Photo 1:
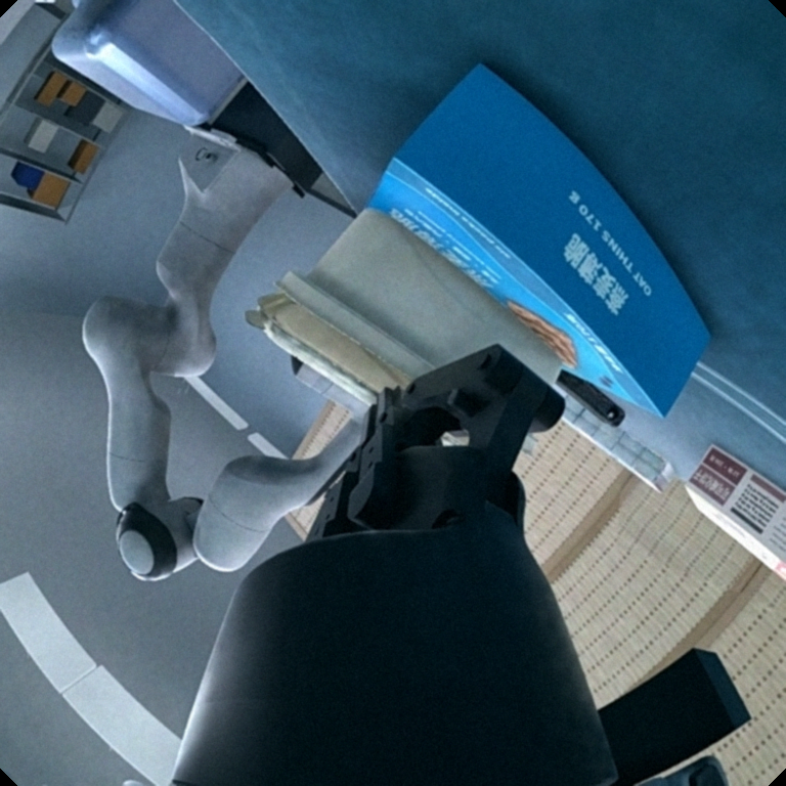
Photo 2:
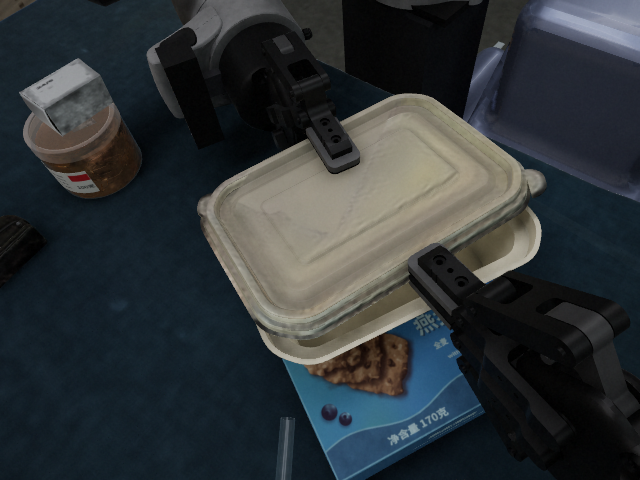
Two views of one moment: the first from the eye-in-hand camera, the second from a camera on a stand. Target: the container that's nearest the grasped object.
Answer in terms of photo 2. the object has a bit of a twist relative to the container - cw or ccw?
ccw

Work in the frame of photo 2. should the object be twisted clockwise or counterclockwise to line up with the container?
clockwise

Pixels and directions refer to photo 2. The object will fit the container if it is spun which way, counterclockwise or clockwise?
clockwise

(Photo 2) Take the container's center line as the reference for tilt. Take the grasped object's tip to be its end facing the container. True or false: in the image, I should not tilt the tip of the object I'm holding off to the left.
False

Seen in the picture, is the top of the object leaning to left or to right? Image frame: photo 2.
left

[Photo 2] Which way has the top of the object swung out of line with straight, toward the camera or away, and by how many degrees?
Away from the camera, 5°

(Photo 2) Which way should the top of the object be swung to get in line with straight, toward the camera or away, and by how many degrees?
Toward the camera, 5°

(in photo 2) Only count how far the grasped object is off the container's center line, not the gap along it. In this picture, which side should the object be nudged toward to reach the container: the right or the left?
It should be nudged toward the right.

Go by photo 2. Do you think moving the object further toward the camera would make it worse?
No

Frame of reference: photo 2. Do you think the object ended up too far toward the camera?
No
